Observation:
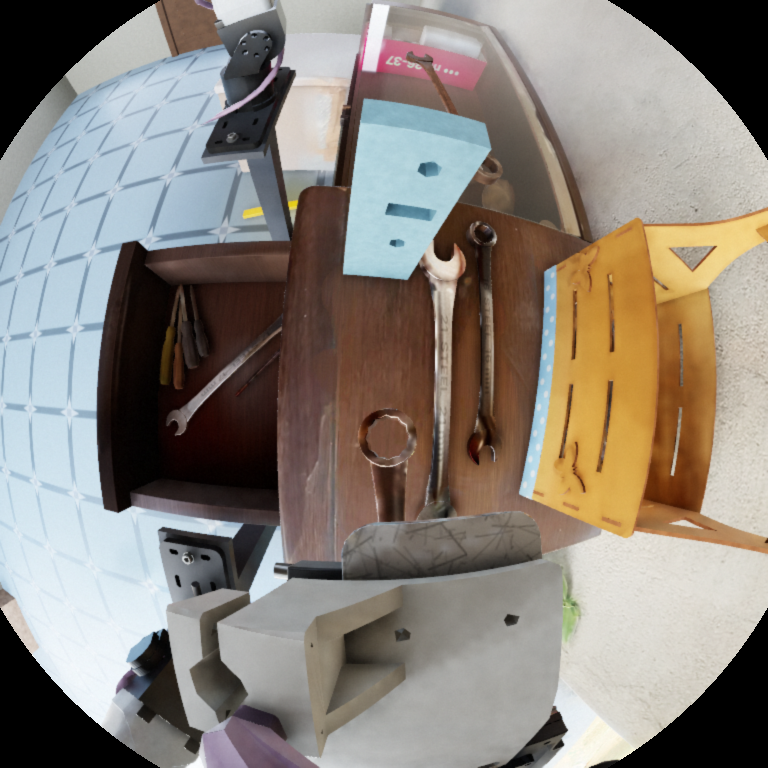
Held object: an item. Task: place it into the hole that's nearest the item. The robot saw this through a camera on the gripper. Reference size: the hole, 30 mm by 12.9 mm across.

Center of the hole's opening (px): (410,212)
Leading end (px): (386,409)
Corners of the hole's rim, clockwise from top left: (388,202), (437,210), (431,221), (384,214)
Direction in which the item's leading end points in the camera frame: [-0.04, -0.97, 0.25]
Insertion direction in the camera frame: [0.03, -1.00, 0.07]
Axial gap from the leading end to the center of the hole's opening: 0.1187 m
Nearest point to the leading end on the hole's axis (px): (407,410)
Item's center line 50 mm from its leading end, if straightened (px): (383,502)
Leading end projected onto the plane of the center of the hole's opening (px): (393,211)
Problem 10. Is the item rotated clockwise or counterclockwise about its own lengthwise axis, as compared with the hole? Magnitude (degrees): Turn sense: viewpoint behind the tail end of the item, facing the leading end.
Counterclockwise, 15 deg
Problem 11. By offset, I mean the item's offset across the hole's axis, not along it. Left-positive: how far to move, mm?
-10.7 mm
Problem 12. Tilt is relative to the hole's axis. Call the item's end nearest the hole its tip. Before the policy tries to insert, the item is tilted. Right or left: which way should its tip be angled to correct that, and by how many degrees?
Right, 5 degrees
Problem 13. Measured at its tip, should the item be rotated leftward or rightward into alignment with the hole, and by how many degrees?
Rightward, 5°
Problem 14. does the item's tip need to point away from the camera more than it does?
no
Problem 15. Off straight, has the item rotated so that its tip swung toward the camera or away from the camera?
Away from the camera
